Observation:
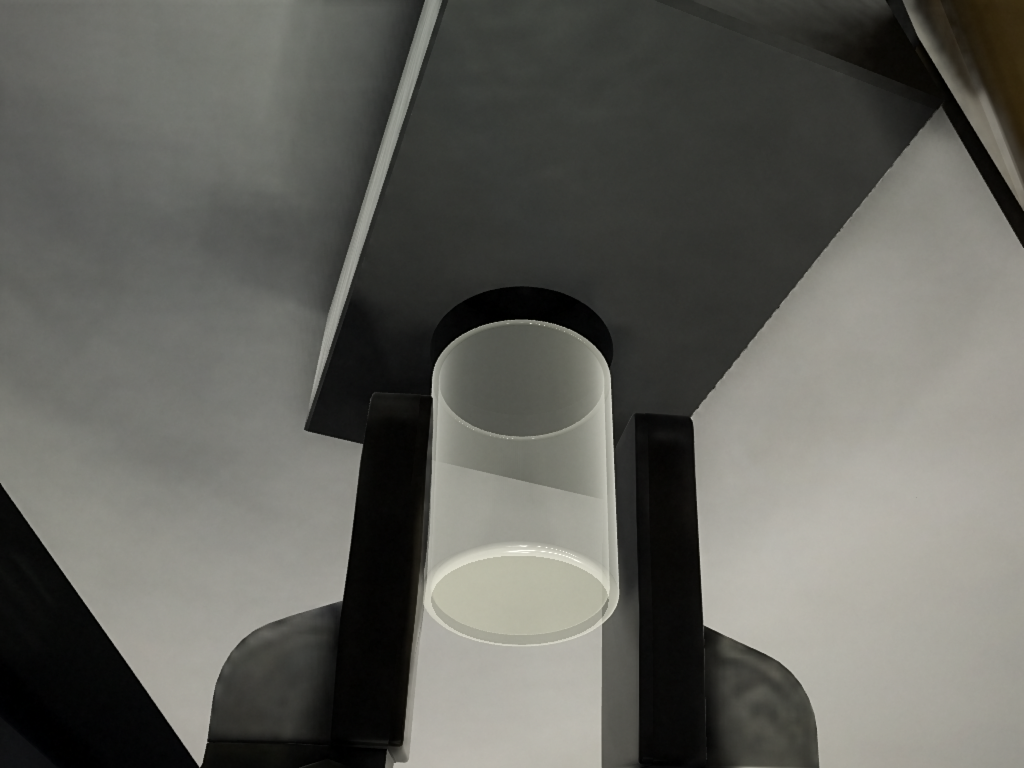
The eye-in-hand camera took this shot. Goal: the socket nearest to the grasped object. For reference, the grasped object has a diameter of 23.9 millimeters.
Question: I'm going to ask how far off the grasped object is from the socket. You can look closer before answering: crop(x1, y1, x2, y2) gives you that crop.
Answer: crop(240, 220, 700, 680)
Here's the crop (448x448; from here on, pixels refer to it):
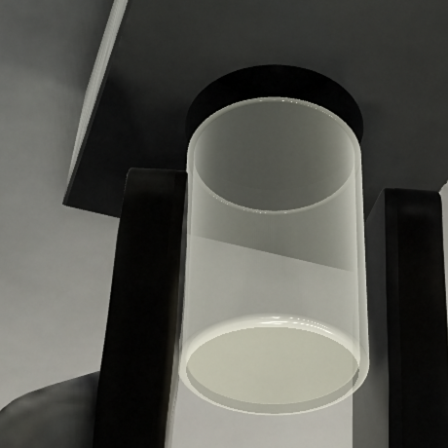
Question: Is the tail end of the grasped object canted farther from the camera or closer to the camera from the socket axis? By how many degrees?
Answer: 0°
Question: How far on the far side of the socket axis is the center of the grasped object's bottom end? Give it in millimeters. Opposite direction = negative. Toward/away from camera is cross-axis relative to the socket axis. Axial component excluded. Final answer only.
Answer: 2.3
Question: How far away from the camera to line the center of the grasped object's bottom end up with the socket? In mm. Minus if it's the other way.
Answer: -2.3
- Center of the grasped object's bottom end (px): (274,158)
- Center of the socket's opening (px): (274,131)
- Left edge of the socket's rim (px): (185,131)
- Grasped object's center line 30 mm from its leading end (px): (273,349)
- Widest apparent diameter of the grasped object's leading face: 173 px
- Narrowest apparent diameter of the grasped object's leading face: 118 px
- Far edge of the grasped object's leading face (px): (274,213)
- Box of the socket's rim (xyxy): [185, 65, 363, 189]
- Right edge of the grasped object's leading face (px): (360,159)
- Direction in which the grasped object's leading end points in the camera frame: [0.01, -0.73, 0.68]
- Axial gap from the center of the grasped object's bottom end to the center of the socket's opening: 2.9 mm
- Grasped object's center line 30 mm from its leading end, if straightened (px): (274,350)
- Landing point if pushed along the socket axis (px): (274,143)
